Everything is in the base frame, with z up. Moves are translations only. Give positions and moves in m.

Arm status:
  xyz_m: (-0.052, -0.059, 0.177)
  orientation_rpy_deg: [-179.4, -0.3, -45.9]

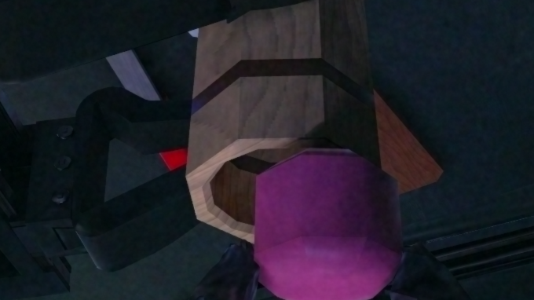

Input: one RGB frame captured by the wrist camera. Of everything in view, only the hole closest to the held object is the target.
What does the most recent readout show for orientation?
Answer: [-179.4, -0.3, -45.9]
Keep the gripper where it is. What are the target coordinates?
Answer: (-0.052, -0.059, 0.177)
